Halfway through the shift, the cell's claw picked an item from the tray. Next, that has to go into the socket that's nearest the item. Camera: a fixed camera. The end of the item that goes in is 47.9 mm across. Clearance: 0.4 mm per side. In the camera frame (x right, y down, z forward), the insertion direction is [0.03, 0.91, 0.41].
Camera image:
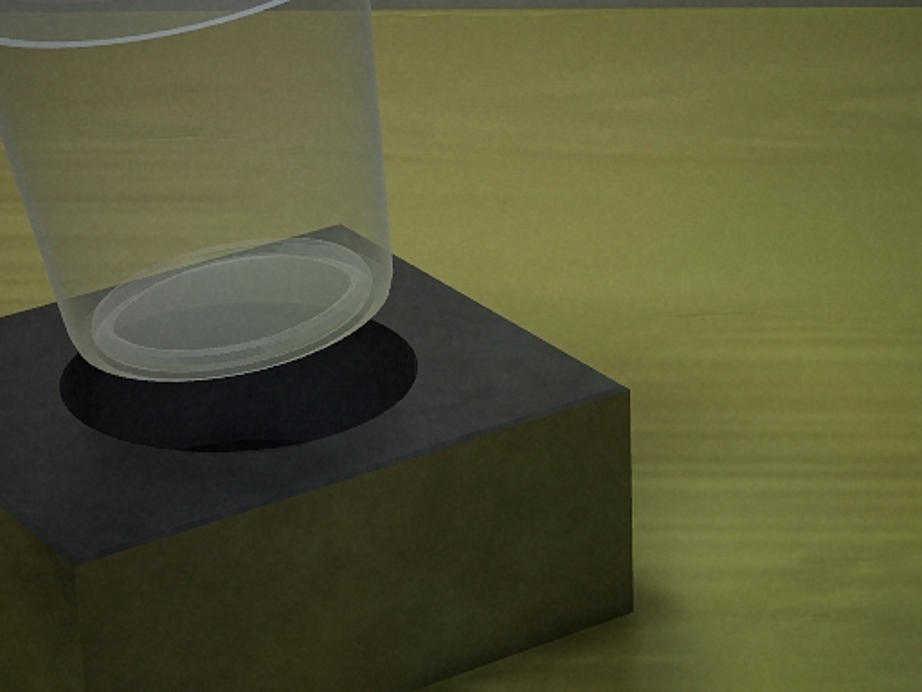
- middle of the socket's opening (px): [239, 373]
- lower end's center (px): [234, 315]
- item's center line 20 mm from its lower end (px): [205, 179]
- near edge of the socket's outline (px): [244, 451]
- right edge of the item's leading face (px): [392, 285]
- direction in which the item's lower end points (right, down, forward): [0.16, 0.90, 0.41]
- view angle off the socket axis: 65°
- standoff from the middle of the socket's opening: 8.8 mm
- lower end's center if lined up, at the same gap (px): [235, 314]
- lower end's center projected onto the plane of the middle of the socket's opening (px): [238, 374]
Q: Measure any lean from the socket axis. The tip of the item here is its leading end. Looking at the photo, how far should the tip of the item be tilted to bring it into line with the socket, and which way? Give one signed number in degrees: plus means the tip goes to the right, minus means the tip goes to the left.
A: -7°
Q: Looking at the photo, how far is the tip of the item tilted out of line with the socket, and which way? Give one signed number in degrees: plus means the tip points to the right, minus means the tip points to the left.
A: 7°
